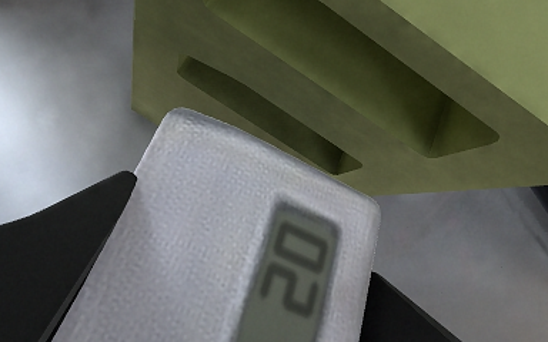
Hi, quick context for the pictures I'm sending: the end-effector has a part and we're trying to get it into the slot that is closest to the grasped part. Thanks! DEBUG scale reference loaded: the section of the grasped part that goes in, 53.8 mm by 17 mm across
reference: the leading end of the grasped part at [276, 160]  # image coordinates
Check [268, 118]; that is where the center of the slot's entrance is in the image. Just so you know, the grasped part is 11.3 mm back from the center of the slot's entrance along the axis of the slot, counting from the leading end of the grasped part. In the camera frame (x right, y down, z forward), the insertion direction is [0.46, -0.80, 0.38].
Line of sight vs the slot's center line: 67°
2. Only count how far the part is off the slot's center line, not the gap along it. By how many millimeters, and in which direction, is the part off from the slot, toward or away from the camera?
7.0 mm toward the camera
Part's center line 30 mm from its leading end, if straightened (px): [210, 289]
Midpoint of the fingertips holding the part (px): [243, 246]
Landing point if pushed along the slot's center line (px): [296, 120]
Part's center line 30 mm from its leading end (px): [228, 298]
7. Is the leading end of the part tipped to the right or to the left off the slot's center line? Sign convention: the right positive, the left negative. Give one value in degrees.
-7
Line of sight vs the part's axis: 69°
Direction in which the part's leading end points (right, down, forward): [0.34, -0.83, 0.45]
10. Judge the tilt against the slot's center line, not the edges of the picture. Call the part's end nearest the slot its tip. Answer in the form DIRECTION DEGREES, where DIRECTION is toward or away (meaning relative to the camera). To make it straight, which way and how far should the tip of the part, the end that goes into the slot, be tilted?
toward 4
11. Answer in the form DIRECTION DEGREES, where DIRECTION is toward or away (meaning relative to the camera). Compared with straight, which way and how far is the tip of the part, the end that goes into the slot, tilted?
away 4
